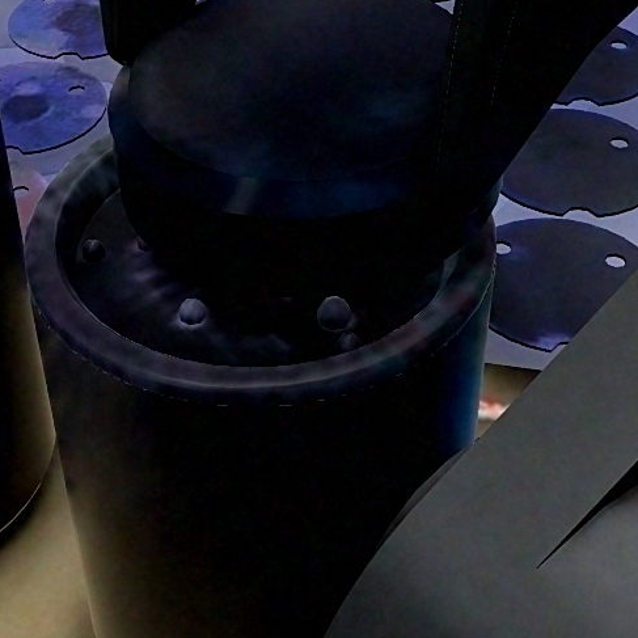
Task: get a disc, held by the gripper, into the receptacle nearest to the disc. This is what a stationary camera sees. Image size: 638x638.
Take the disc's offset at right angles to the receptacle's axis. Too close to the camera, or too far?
Too far.

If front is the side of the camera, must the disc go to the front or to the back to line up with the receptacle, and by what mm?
To the front, 6.2 mm.

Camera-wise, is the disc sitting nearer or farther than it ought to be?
farther

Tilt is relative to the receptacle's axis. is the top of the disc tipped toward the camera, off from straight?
yes

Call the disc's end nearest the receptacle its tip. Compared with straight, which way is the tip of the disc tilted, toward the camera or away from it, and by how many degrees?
Away from the camera, 2°

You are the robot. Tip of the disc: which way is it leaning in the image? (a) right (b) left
a

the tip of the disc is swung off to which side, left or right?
right

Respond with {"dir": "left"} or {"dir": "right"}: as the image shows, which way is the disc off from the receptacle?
{"dir": "right"}

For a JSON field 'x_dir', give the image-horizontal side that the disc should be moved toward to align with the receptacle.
left
